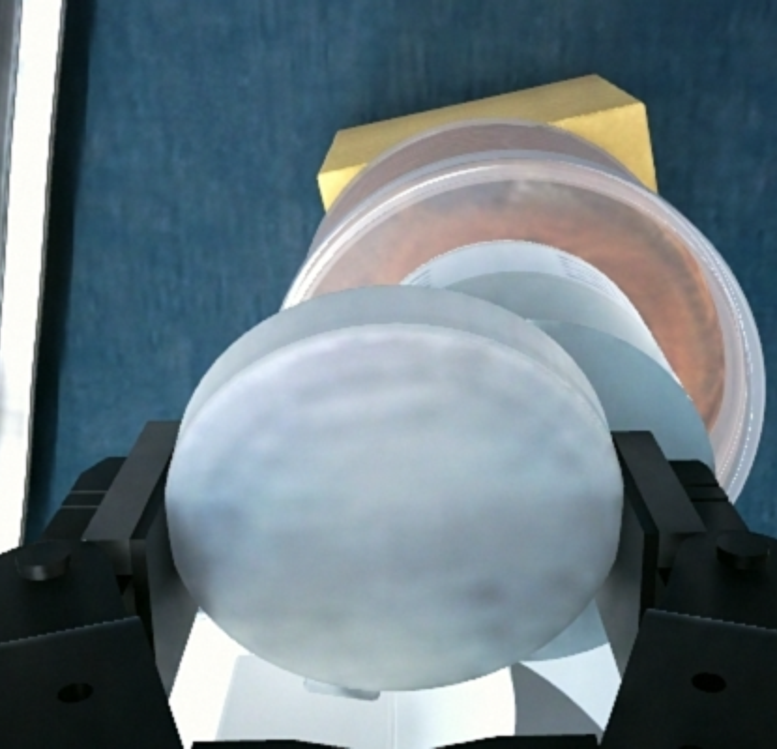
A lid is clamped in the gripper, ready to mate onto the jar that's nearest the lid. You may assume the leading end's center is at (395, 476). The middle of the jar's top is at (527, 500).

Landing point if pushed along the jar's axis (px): (395, 453)
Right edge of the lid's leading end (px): (611, 456)
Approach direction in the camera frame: [-0.01, -0.33, 0.94]
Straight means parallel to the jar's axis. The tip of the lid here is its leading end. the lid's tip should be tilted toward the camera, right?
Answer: no
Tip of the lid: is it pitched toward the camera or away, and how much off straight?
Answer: Toward, 12°
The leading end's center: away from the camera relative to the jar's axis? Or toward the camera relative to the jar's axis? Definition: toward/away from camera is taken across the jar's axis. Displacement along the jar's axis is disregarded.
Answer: Toward
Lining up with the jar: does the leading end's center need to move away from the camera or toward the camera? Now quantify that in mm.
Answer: 8.2 mm away
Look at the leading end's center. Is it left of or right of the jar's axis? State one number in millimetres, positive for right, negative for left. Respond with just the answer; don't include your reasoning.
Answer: -16.0
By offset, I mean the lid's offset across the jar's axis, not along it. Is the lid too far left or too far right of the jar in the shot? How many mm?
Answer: Left, 16.0 mm
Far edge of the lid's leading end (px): (416, 635)
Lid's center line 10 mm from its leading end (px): (395, 529)
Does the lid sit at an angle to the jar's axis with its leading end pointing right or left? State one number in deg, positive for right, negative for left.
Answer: 0
